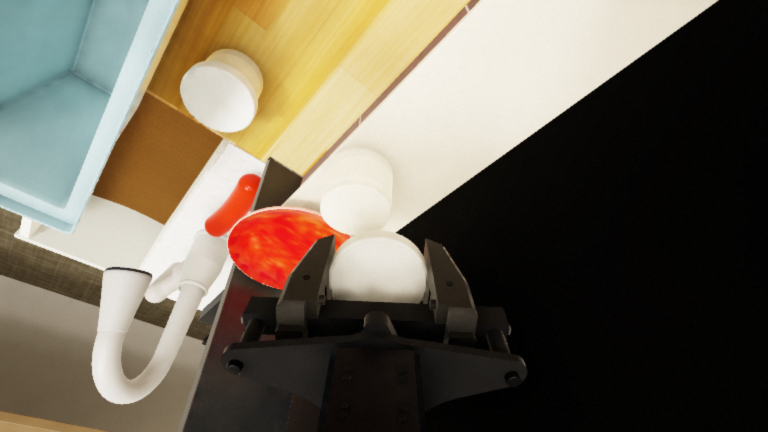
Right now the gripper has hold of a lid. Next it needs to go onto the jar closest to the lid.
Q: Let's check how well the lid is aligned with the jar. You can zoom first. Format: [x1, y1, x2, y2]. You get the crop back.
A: [260, 130, 490, 360]
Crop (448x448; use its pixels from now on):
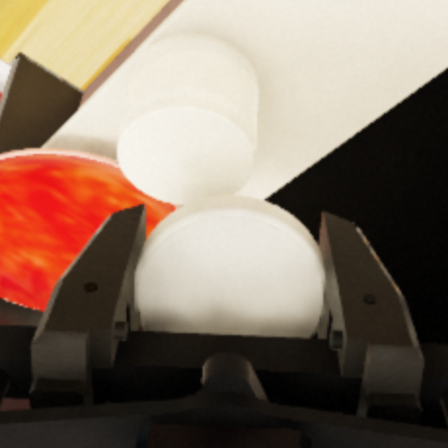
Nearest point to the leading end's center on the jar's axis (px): (171, 283)
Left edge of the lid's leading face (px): (137, 271)
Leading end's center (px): (230, 279)
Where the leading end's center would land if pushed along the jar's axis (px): (236, 155)

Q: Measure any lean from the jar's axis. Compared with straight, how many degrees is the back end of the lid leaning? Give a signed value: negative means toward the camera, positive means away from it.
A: -23°

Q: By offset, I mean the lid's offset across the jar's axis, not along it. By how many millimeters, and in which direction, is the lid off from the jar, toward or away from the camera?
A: 4 mm toward the camera

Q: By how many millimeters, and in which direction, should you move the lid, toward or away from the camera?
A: 4 mm away from the camera
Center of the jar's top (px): (186, 160)
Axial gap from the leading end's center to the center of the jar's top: 42 mm
